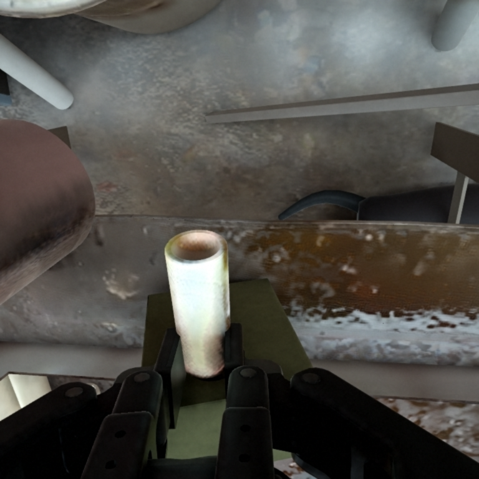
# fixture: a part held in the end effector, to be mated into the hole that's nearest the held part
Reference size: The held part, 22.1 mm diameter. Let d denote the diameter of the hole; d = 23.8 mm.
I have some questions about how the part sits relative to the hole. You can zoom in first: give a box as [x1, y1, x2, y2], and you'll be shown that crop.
[110, 160, 390, 440]
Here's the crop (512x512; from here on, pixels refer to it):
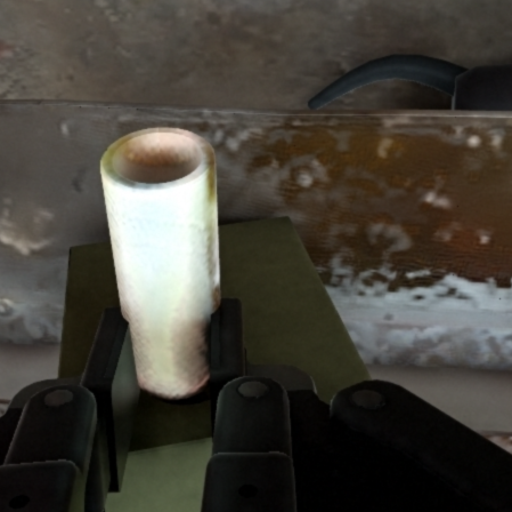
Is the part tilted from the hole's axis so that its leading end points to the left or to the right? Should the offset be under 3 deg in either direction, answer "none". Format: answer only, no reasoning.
none
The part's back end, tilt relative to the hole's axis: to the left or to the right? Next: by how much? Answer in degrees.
right, 1.3 deg
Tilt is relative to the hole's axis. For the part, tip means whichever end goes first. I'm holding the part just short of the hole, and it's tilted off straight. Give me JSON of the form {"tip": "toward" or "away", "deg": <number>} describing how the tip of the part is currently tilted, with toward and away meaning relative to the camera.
{"tip": "away", "deg": 11.2}
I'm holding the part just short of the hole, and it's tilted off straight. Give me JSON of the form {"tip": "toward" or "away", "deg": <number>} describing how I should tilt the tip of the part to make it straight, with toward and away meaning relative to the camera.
{"tip": "toward", "deg": 11.2}
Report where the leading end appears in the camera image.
(176, 361)
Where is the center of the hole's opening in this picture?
(189, 369)
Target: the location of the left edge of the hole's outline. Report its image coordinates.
(140, 376)
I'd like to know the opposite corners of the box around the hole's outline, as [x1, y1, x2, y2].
[140, 337, 238, 404]
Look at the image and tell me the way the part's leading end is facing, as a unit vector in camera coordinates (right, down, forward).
[0.01, 0.83, 0.55]
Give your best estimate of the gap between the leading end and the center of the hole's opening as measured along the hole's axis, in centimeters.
0.3 cm
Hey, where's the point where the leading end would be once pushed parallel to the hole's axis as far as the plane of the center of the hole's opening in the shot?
(177, 371)
